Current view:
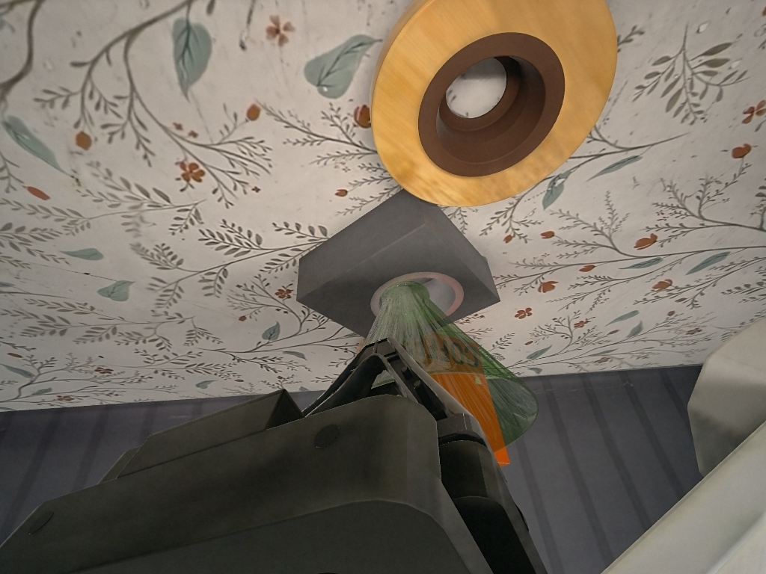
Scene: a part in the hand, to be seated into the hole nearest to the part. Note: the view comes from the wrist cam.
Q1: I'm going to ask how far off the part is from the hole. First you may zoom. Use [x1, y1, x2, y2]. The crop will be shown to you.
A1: [270, 170, 510, 410]
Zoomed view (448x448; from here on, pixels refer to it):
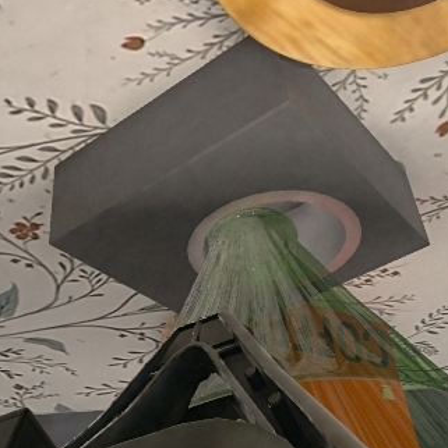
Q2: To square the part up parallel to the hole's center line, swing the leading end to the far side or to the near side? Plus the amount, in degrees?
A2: 8° to the near side
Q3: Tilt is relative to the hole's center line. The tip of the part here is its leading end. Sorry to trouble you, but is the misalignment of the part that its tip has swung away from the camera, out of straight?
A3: Yes
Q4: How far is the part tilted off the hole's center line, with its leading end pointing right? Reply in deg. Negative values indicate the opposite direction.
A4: -1
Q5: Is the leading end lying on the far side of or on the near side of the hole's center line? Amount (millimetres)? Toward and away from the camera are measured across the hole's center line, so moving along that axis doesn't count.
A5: 24.5 mm to the near side
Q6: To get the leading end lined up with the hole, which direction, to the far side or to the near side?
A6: Far side
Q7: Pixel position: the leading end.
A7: (250, 238)
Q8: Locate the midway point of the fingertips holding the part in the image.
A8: (217, 352)
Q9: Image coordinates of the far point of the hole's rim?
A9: (279, 283)
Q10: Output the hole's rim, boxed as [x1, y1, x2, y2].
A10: [203, 200, 345, 284]
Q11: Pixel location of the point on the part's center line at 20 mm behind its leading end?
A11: (259, 287)
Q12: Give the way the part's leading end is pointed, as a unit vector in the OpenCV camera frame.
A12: [-0.08, -0.70, 0.71]
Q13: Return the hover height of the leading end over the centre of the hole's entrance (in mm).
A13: 12.6
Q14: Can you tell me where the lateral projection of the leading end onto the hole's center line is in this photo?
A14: (279, 275)
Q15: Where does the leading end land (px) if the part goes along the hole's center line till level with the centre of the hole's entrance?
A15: (246, 208)
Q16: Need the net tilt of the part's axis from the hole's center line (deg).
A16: 8
